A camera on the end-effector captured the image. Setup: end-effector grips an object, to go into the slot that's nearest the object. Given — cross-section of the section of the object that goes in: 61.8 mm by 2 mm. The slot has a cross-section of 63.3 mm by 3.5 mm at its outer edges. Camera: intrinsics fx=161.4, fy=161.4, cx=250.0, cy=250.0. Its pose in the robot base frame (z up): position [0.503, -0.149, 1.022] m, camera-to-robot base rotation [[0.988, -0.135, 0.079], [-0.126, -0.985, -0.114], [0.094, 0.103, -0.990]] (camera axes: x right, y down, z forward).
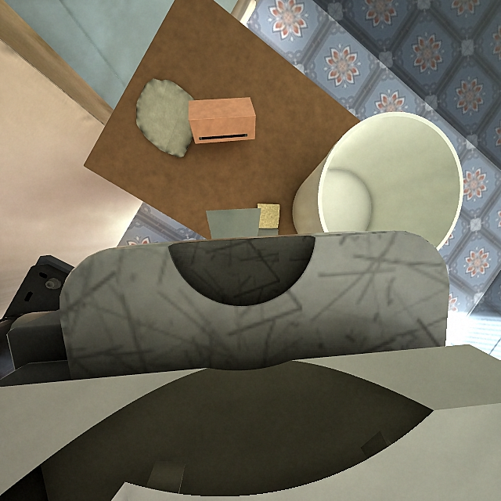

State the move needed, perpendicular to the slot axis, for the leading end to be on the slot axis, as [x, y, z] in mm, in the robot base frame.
[0.3, 0.3, 0.5]
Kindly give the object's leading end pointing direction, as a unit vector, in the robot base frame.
[0.07, 0.81, -0.58]
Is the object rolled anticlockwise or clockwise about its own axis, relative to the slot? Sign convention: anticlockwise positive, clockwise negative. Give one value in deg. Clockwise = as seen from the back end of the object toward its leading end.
0
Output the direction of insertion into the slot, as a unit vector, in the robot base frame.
[0.00, 0.85, -0.53]
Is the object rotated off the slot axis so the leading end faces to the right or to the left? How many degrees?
4 degrees right
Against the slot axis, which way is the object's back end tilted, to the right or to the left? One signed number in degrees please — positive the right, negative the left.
-4
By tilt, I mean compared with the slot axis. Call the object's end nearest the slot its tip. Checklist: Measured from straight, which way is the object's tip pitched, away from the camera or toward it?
The tip is pitched 4° away from the camera.
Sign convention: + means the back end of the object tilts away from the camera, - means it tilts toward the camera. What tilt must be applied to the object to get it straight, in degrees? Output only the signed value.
+4
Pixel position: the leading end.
(233, 209)
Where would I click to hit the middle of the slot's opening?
(223, 136)
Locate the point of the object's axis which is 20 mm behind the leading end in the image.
(234, 223)
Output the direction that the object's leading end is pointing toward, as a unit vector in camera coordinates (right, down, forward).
[-0.09, -0.87, 0.49]
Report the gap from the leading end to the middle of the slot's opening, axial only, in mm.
137
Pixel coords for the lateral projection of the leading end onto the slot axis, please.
(233, 209)
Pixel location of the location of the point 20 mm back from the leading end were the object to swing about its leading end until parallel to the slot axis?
(235, 224)
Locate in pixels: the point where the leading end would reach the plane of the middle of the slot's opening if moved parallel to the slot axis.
(223, 137)
